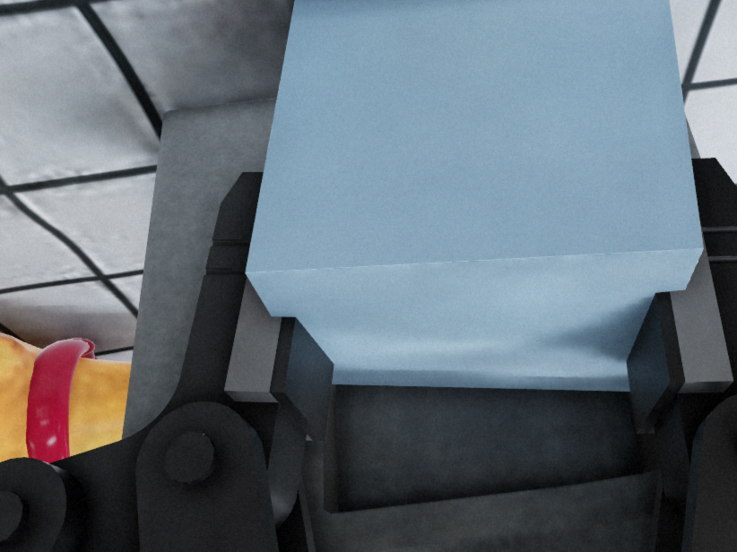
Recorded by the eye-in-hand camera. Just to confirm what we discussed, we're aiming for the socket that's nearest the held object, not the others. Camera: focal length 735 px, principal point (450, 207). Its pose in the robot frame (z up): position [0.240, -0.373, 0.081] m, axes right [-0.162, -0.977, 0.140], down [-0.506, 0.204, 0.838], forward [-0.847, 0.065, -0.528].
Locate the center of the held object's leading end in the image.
(477, 240)
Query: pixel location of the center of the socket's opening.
(476, 329)
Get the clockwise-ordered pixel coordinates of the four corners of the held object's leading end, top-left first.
(345, 117), (615, 120), (639, 392), (312, 384)
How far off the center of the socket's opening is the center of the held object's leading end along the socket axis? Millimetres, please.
4.6 mm
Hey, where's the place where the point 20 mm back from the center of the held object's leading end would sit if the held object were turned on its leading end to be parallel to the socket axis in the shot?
(478, 174)
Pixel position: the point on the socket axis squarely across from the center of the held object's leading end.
(476, 318)
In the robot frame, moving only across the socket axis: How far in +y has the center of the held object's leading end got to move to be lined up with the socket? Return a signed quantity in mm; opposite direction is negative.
+2.4
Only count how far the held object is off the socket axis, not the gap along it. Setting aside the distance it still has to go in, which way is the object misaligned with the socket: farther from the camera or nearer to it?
Farther
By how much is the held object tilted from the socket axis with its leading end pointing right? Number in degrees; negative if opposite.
+0.4
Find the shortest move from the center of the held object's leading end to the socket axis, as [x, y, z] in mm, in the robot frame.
[0.3, 2.4, 14.3]
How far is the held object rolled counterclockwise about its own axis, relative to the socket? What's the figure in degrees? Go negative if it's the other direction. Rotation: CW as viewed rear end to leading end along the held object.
-8.1
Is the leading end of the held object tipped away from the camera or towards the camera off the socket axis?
away
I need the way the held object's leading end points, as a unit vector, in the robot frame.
[-0.99, 0.12, -0.06]
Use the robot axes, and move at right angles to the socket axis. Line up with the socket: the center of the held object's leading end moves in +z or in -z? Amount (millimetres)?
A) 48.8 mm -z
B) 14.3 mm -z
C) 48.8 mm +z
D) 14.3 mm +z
D
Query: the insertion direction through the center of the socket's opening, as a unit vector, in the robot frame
[-0.99, 0.14, 0.00]
